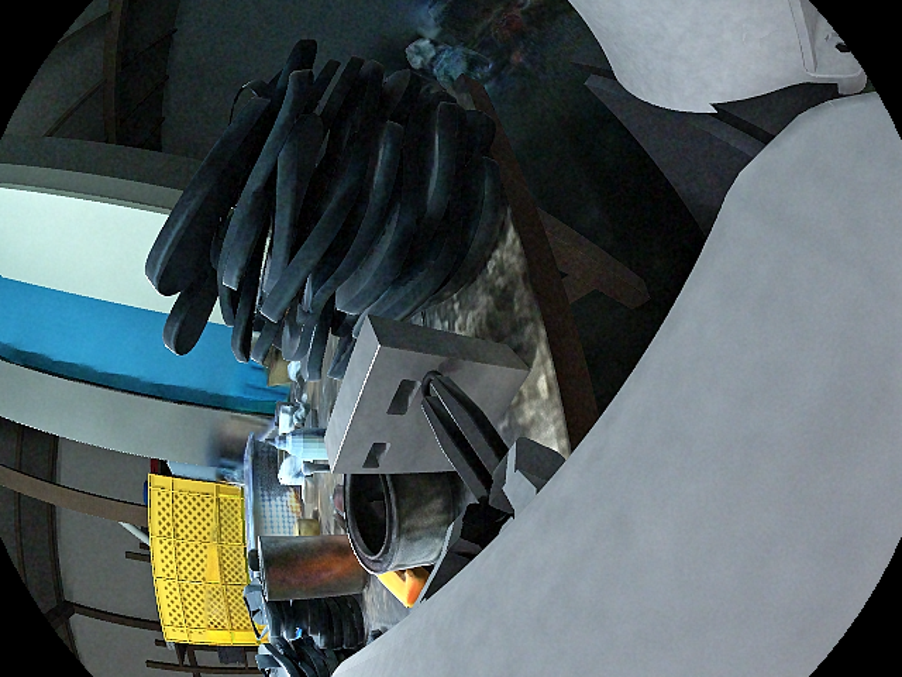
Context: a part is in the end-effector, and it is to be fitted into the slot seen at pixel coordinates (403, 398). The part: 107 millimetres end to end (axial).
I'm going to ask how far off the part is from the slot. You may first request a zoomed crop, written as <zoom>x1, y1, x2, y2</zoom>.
<zoom>330, 240, 570, 480</zoom>
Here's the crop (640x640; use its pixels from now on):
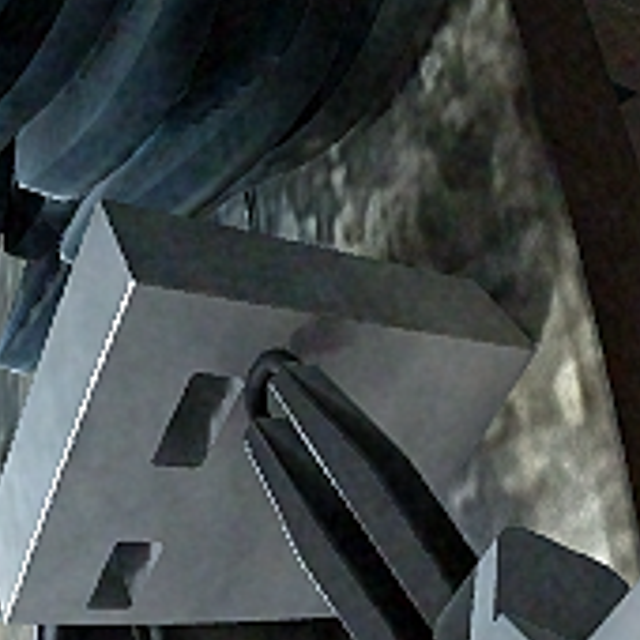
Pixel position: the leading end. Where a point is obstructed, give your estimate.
[255, 365]
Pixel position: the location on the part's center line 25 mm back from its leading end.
[324, 467]
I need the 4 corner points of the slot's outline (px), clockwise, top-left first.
[192, 371], [246, 378], [201, 469], [149, 465]
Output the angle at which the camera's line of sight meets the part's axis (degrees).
46.8
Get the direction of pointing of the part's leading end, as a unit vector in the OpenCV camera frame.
[-0.46, -0.53, 0.72]
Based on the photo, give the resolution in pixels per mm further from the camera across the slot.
4.0
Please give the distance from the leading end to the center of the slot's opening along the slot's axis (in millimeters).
2
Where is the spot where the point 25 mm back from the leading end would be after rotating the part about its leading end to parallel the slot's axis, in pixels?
[313, 469]
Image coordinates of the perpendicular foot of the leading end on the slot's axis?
[199, 429]
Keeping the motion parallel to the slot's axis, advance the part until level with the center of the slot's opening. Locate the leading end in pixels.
[251, 359]
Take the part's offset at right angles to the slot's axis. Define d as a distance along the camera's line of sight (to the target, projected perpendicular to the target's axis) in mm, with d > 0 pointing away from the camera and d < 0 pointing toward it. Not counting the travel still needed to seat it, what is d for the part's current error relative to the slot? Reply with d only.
-8
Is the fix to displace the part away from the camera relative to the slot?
Yes
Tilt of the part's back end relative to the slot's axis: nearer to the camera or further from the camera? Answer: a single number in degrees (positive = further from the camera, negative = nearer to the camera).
1.9
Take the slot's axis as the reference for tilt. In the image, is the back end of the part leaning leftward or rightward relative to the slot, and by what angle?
Rightward, 3.3°
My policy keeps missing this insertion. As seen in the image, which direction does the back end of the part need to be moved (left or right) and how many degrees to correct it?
Left, 3.3 degrees
